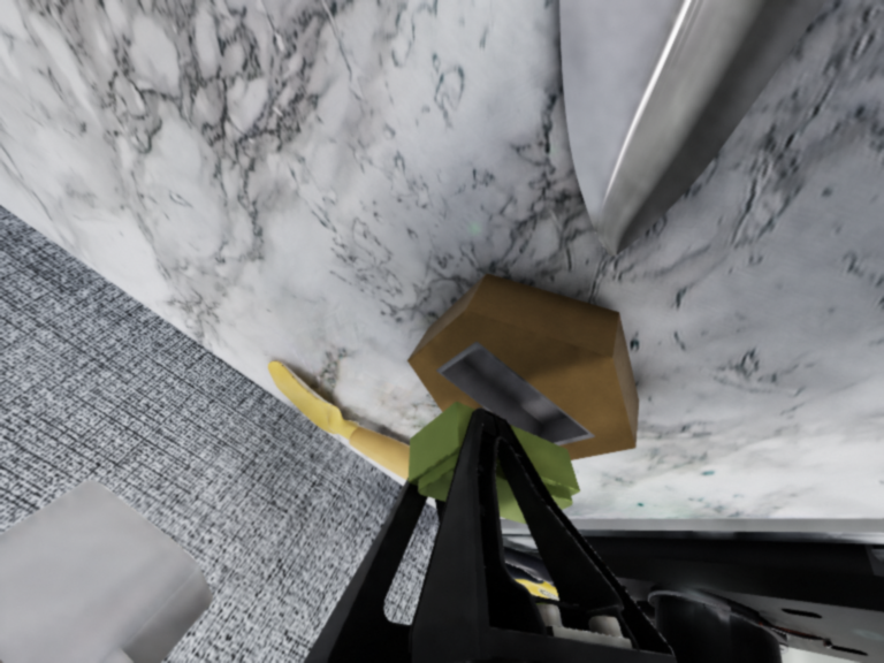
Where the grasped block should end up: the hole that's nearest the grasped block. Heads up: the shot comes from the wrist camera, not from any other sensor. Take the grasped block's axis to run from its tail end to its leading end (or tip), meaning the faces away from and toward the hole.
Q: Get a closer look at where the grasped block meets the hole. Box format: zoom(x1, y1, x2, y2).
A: zoom(360, 270, 620, 530)
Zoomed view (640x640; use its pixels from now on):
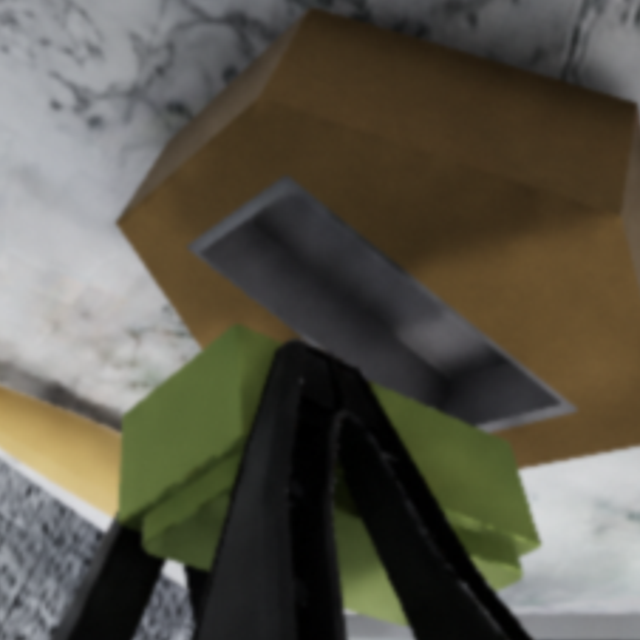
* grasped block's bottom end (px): (321, 428)
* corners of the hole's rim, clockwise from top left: (198, 252), (293, 187), (563, 403), (436, 436)
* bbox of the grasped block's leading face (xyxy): [121, 321, 510, 509]
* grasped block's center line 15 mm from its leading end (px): (333, 512)
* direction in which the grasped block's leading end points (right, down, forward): [-0.03, -0.68, 0.74]
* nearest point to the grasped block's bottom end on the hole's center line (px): (334, 431)
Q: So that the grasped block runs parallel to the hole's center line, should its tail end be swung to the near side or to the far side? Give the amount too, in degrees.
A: far side, 6.1 degrees
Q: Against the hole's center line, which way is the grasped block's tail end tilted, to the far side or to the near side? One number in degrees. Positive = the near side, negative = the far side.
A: 6.1
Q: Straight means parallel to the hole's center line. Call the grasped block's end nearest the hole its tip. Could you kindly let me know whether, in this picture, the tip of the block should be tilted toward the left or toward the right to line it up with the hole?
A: The tip should be tilted toward the right.
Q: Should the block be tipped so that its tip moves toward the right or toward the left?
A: Its tip should move toward the right.
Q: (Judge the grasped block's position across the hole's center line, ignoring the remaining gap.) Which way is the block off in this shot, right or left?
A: It's off to the left.
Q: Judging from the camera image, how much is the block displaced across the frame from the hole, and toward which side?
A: 2.2 mm toward the left
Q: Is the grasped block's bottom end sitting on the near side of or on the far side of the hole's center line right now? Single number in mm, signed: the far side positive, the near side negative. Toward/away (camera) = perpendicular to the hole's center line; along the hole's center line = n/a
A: 1.0
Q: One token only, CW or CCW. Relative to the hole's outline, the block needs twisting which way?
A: CCW
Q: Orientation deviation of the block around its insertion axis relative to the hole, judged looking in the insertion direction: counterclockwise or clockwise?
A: clockwise
